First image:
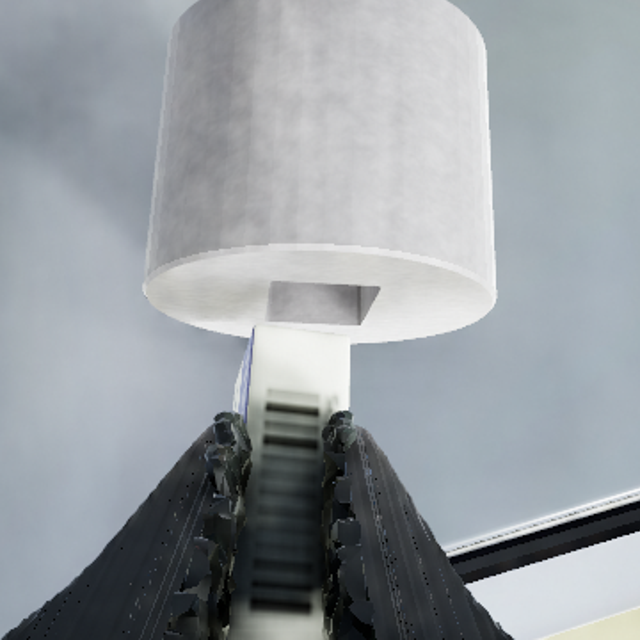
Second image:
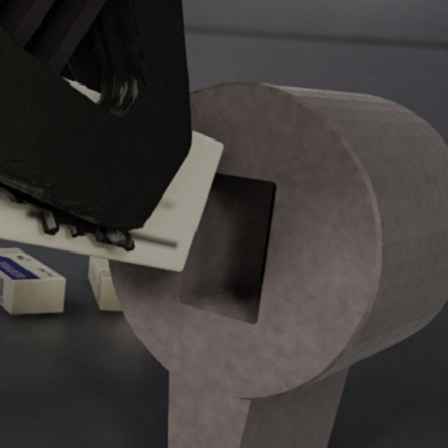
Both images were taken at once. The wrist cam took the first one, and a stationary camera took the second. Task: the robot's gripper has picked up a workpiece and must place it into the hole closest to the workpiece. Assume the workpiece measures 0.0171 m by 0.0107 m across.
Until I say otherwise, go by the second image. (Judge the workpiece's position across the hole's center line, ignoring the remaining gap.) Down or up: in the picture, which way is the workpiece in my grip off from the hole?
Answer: up
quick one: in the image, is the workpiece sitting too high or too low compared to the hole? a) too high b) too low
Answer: a
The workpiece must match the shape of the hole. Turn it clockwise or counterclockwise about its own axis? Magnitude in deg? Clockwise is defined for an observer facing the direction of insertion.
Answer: Counterclockwise, 5.7°
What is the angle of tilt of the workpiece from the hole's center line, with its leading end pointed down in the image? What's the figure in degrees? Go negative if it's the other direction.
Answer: 12.6
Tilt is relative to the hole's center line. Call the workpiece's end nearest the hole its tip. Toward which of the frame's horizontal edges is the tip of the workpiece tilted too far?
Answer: Toward the bottom edge
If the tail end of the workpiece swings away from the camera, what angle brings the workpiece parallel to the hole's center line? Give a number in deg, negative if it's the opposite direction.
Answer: 1.7
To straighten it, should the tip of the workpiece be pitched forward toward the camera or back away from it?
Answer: The tip should be pitched forward toward the camera.
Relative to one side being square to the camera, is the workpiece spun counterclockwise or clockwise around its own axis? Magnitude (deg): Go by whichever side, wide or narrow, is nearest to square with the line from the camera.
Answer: Clockwise, 1.2°
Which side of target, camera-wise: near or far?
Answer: Far.
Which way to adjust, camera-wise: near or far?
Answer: Near.
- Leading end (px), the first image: (289, 359)
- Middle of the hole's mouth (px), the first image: (319, 305)
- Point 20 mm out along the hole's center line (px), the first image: (314, 469)
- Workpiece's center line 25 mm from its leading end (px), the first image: (275, 589)
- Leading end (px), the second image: (173, 199)
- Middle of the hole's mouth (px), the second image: (225, 246)
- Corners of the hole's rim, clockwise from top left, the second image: (194, 169), (276, 182), (256, 325), (179, 303)
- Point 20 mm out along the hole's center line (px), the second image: (135, 262)
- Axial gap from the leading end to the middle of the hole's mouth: 8.4 mm
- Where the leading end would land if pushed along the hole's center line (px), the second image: (208, 196)
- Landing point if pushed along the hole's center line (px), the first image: (292, 289)
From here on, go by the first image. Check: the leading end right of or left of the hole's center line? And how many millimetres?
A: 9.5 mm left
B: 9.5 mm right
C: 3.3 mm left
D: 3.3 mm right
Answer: C
